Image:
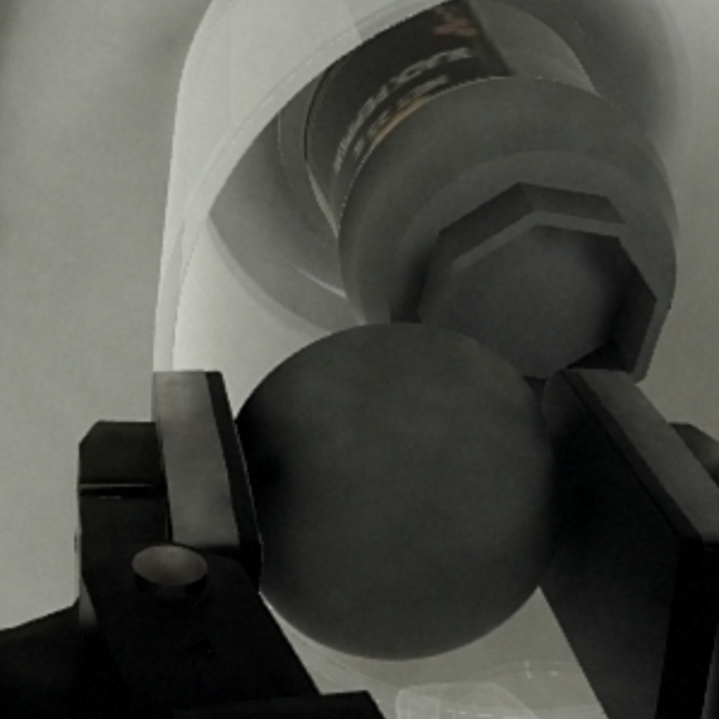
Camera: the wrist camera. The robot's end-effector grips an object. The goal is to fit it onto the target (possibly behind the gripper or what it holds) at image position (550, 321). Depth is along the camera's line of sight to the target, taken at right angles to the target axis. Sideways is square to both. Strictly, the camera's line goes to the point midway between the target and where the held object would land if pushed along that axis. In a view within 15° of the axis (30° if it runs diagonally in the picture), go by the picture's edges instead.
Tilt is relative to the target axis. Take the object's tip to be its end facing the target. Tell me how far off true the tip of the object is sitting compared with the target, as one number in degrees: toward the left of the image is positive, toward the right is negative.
2°
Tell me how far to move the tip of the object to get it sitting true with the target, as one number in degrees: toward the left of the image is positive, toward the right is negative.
-2°
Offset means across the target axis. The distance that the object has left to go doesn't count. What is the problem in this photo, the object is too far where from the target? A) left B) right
A
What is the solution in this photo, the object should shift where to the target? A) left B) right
B
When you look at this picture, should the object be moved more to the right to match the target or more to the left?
right
